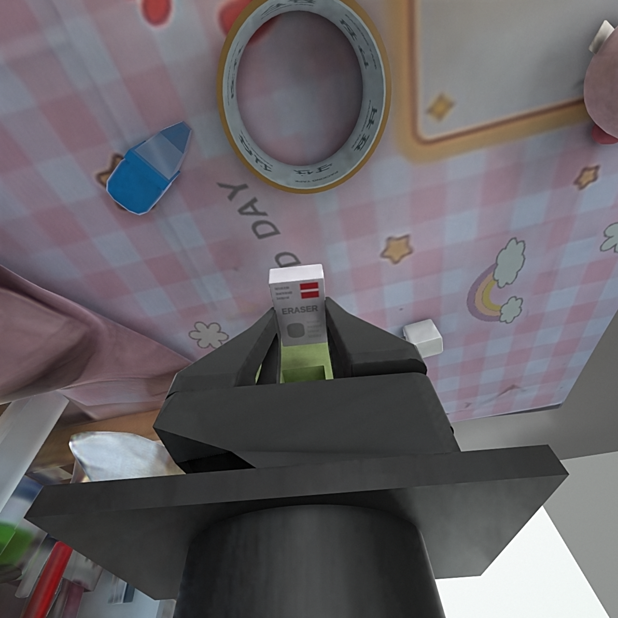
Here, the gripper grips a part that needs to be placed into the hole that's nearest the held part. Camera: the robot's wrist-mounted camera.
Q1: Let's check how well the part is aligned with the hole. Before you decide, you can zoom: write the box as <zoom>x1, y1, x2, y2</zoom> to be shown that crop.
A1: <zoom>200, 240, 420, 460</zoom>
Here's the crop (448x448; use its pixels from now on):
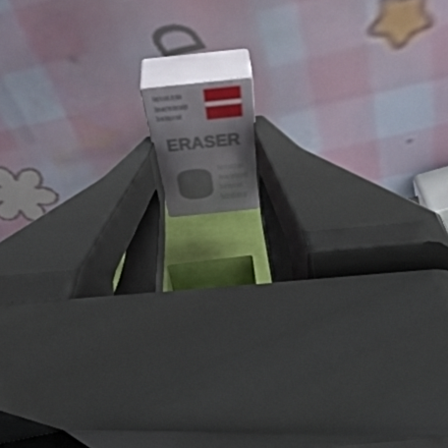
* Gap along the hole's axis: 31.9 mm
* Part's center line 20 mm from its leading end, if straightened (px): (205, 143)
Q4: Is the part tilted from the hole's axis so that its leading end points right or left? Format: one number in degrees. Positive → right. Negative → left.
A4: 0
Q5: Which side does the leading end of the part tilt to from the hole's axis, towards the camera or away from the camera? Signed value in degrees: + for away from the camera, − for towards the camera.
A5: 6
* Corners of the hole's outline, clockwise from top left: (167, 264), (252, 254), (257, 288), (167, 299)
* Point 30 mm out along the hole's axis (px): (199, 207)
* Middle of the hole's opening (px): (211, 276)
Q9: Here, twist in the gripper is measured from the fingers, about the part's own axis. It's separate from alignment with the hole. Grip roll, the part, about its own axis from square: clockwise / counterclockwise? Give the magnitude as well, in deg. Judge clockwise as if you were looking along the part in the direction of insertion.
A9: 1 degree counterclockwise
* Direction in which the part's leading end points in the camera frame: [0.08, 0.71, 0.70]
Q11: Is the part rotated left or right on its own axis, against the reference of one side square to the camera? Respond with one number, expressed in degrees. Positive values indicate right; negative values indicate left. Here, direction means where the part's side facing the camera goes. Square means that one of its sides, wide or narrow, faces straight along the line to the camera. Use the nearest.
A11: -3
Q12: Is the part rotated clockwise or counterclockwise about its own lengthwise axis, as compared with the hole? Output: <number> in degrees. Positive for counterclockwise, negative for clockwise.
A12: -1
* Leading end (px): (213, 198)
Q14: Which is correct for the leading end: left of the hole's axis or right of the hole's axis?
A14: Right
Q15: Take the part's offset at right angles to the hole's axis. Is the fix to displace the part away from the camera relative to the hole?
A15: No
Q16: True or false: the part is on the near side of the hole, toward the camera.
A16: False
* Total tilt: 6 degrees
